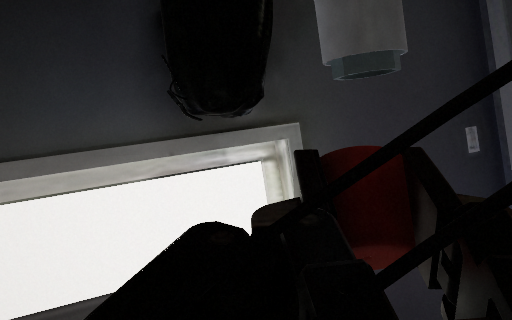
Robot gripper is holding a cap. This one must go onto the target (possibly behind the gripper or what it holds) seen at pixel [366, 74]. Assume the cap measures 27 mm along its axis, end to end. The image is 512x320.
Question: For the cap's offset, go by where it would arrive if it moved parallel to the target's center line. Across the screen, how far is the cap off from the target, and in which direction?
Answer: 6.0 mm to the left
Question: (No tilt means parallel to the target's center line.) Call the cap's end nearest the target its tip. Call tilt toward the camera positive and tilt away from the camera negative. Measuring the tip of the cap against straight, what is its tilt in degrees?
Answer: -28°
